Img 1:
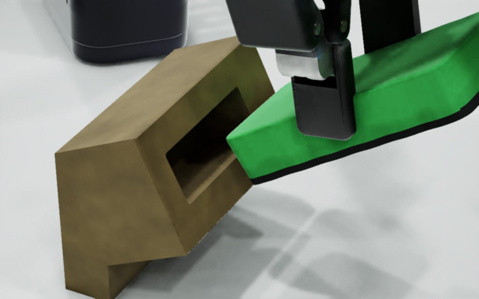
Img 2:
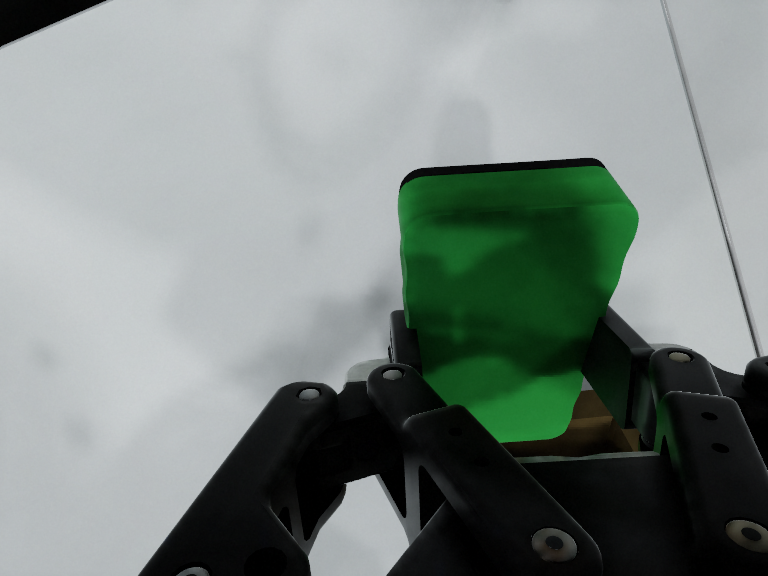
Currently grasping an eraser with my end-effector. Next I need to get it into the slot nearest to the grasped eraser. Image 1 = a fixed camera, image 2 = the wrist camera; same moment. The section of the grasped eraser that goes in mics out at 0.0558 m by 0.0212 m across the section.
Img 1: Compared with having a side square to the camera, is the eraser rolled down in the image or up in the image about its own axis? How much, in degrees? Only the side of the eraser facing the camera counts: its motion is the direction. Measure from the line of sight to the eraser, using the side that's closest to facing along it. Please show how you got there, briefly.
Across its leading end, its midline runs from (253, 110) to (279, 157)
Square to the camera, that would run from (257, 108) to (275, 159)
So it's rolled about 15° down in the image
Answer: down, 15 degrees
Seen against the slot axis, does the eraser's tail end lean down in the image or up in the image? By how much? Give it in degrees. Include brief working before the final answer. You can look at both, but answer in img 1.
Leading end at (266, 134)
50 mm back along its center line: (367, 99)
If it were straight, that would be at (375, 114)
The difference has a component of 16.4 px up in the image
At about 2.7 px/mm, that's 16.4 / 2.7 = 6.1 mm
Its tail end leans asin(6.1 / 50) = 7° that way, so its leading end points down in the image
Answer: up, 7 degrees
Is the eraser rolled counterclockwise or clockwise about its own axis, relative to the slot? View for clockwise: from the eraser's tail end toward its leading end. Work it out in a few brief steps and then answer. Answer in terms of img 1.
Across its leading end, its midline runs from (253, 110) to (279, 157)
Matched to the slot, that would run from (253, 111) to (279, 157)
So it's rolled about 2° clockwise
Answer: clockwise
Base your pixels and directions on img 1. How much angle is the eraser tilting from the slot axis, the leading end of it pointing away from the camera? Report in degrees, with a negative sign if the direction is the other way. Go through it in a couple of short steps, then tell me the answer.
Leading end at (266, 134)
50 mm back along its center line: (367, 99)
If it were straight, that would be at (375, 114)
The difference has a component of 4.1 px toward the camera
At about 1.42 px/mm, that's 4.1 / 1.42 = 2.9 mm
Its tail end leans asin(2.9 / 50) = 3° that way, so its leading end points away from the camera
Answer: 3
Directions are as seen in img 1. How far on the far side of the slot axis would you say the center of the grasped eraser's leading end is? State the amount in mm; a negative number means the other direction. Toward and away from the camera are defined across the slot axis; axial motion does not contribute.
25.2
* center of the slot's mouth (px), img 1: (213, 144)
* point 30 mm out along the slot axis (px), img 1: (278, 132)
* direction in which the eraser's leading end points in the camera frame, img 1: [-0.74, 0.25, 0.63]
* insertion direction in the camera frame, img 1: [-0.80, 0.14, 0.59]
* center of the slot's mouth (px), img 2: (550, 446)
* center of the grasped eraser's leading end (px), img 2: (482, 419)
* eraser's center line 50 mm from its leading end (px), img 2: (494, 329)
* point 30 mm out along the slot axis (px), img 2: (561, 389)
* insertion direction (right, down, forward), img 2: [0.07, 0.80, 0.59]
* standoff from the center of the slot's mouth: 7.2 mm
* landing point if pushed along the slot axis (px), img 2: (481, 431)
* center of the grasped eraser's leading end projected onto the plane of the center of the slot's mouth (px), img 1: (251, 136)
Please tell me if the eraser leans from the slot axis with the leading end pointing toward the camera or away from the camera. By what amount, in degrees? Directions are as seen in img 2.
away, 7 degrees
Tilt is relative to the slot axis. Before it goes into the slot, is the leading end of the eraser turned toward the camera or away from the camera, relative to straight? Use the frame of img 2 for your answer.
away
